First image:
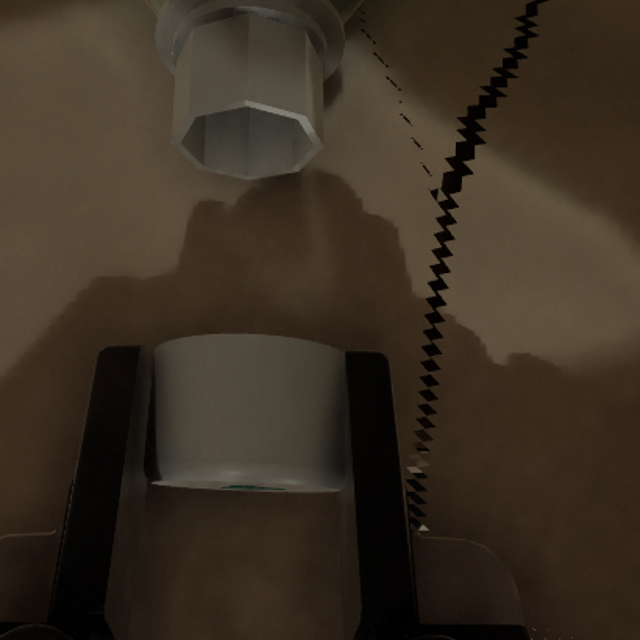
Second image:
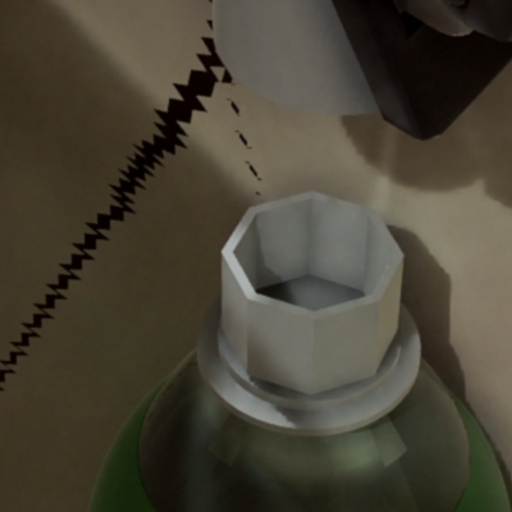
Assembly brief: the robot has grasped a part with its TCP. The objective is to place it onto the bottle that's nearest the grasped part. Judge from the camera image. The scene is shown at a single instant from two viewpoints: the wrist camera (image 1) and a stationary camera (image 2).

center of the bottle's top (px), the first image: [247, 145]
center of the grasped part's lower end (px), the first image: [252, 359]
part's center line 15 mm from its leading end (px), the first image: [247, 459]
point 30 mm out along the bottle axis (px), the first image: [241, 323]
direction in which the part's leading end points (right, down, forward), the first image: [0.04, -0.95, 0.30]
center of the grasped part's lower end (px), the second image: [334, 33]
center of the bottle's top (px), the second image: [313, 252]
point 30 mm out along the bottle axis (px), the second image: [321, 83]
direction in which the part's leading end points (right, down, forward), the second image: [-0.10, 0.65, 0.75]
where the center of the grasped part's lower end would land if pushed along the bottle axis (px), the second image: [324, 232]
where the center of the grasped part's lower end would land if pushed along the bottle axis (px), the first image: [258, 157]
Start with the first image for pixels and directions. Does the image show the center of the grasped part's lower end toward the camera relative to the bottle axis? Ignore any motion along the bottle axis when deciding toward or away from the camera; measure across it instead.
no
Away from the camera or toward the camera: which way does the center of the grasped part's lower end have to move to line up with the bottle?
toward
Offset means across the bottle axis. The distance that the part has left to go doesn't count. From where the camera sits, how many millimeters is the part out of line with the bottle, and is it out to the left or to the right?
1.9 mm, to the right
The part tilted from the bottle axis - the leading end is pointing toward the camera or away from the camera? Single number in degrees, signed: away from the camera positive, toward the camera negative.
1
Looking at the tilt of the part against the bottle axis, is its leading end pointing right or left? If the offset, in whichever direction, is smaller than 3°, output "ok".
ok
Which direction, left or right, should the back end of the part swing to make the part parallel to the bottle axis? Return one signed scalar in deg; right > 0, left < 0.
1
